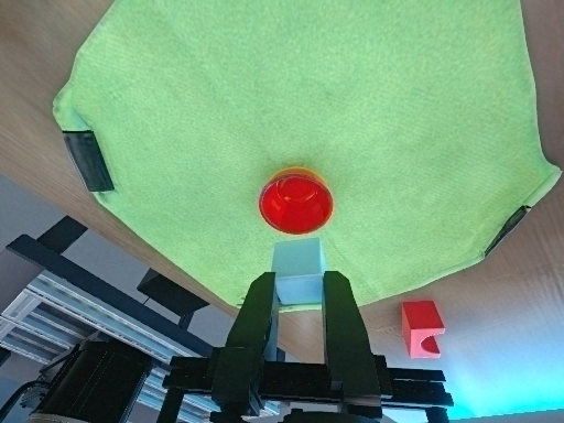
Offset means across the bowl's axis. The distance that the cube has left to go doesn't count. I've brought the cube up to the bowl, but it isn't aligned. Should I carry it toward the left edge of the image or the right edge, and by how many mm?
The left edge, 5.2 mm

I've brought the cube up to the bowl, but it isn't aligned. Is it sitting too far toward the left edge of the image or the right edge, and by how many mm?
The right edge, 5.2 mm

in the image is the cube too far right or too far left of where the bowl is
too far right

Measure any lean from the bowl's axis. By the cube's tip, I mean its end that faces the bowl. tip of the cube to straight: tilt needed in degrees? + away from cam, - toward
+3.8°

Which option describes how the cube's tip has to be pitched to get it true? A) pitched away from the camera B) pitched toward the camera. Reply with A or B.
A

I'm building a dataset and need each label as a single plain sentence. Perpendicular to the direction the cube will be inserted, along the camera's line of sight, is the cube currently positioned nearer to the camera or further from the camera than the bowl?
It is positioned further from the camera.

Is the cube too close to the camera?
No.

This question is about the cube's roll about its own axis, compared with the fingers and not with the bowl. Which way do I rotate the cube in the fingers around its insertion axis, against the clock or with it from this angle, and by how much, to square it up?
With the clock, 10.4°

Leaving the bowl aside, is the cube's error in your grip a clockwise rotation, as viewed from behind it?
No
